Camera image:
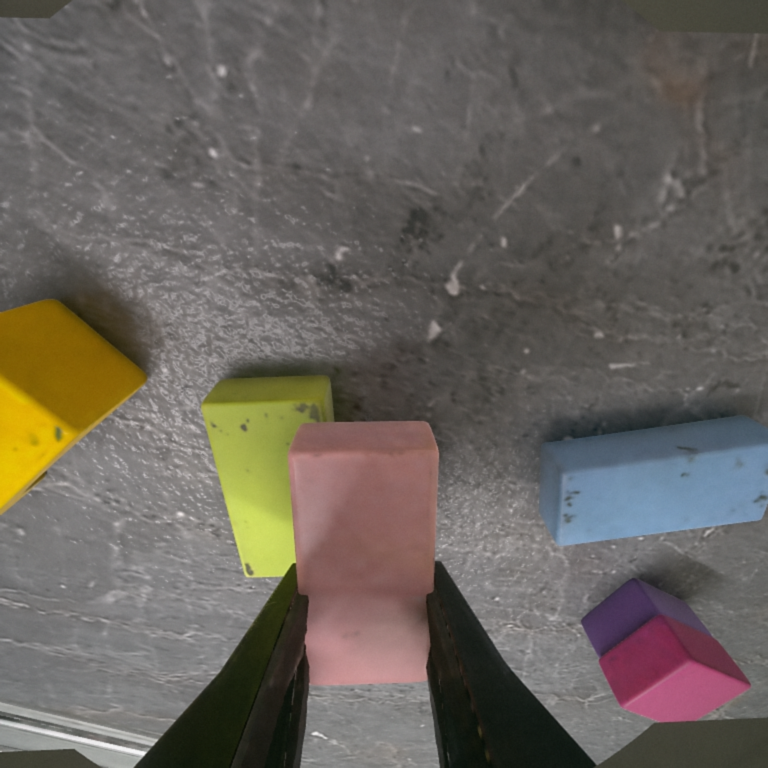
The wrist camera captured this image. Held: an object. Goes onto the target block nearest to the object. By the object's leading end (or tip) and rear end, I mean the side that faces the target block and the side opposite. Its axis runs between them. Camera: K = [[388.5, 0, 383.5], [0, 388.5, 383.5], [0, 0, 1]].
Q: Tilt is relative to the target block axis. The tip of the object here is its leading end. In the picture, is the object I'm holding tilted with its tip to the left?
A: No
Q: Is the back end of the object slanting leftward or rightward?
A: It slants leftward.
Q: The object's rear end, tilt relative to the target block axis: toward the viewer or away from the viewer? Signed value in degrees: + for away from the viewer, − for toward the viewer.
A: -8
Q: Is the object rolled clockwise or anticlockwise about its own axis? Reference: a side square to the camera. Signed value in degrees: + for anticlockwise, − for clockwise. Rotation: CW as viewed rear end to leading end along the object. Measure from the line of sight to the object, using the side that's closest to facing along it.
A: 2
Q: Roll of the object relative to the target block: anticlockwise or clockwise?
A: Clockwise
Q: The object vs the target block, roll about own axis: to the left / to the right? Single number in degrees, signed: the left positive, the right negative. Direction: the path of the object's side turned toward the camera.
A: -2
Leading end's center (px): [366, 533]
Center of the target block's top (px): [278, 500]
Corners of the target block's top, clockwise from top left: [196, 403], [323, 398], [342, 575], [243, 580]
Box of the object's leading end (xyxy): [298, 419, 429, 629]
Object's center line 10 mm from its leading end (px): [365, 562]
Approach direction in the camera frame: [-0.03, -0.43, 0.90]
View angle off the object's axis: 38°
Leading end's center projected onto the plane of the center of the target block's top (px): [366, 502]
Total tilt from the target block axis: 9°
